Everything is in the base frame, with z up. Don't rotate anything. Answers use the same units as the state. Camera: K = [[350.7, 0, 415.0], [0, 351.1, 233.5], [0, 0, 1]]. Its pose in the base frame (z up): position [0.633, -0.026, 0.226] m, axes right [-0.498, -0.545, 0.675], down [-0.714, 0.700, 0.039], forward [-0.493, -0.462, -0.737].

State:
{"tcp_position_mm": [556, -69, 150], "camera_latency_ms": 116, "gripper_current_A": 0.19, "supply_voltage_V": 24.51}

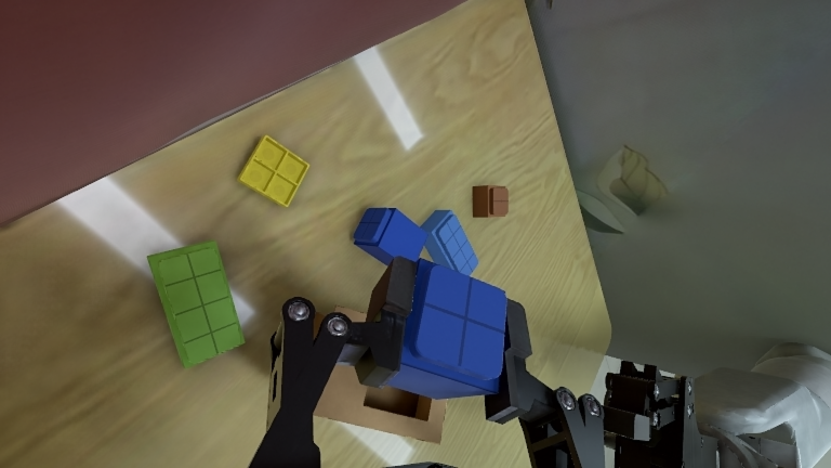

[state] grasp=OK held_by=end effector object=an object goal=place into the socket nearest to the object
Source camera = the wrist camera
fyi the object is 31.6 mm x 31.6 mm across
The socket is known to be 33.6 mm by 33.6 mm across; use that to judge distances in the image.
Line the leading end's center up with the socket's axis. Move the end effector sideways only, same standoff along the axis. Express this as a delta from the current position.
[-12, 3, 8]
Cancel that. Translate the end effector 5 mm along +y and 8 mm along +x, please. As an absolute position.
[564, -64, 150]
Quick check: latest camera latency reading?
116 ms
